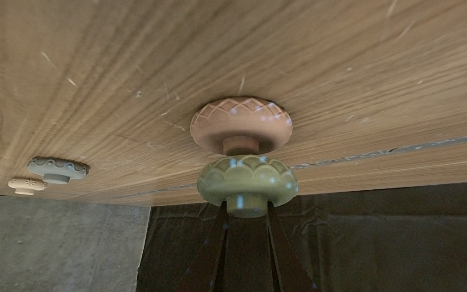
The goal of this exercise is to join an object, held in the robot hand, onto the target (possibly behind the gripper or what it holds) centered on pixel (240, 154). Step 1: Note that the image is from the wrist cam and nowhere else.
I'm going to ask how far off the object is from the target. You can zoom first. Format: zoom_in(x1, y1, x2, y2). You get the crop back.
zoom_in(180, 80, 340, 240)
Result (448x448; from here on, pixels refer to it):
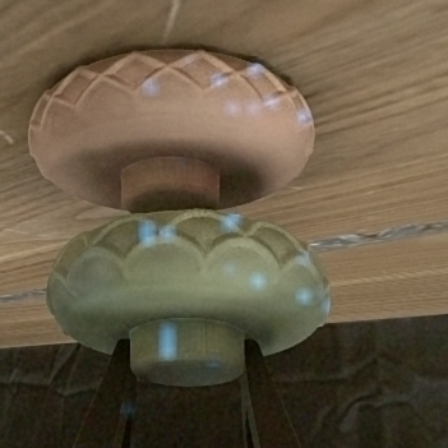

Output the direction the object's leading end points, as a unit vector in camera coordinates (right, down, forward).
[0.03, -0.84, 0.55]

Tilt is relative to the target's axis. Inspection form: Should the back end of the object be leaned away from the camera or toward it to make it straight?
The back end should be leaned 10.8° away from the camera.

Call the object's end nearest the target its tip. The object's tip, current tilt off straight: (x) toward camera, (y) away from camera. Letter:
y

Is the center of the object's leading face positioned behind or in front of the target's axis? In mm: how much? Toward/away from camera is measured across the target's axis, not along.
in front, 0.6 mm

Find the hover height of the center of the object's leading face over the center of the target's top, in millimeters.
16.1 mm

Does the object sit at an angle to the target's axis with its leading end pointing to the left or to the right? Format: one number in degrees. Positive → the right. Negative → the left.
0.2

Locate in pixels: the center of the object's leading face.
[185, 266]

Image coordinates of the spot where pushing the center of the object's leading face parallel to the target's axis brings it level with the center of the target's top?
[184, 206]

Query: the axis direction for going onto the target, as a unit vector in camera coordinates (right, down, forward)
[0.01, -0.93, 0.38]

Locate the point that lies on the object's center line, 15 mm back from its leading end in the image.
[186, 325]

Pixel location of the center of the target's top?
[170, 207]
